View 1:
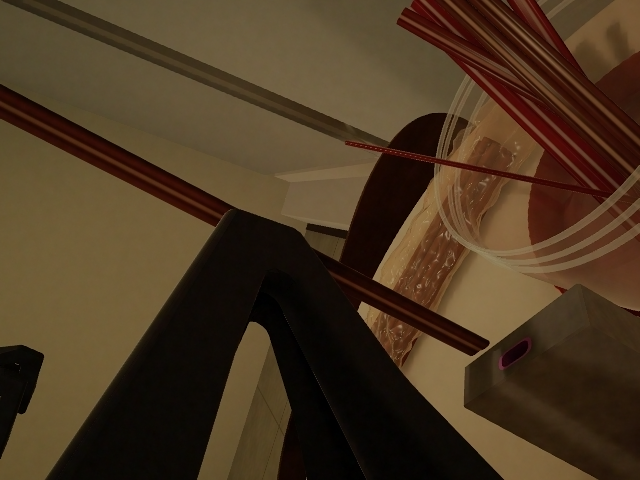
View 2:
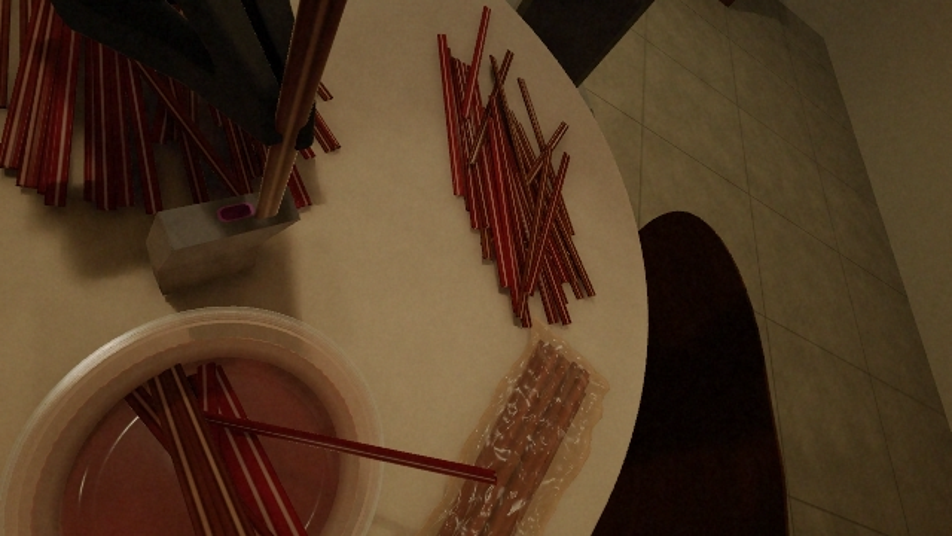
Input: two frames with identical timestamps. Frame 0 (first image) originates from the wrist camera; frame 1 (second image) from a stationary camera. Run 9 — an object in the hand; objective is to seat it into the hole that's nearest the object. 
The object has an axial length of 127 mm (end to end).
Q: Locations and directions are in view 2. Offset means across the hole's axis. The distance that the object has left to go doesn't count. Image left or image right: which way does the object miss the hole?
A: Image right

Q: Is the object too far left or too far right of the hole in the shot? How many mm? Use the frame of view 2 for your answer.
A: Right, 7.1 mm

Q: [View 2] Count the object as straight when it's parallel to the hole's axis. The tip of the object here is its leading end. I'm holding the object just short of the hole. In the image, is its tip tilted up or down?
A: Down

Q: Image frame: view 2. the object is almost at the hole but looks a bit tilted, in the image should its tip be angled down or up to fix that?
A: its tip should be angled up.

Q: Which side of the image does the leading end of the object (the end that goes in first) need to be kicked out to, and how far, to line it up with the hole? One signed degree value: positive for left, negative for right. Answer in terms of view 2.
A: 9.4°
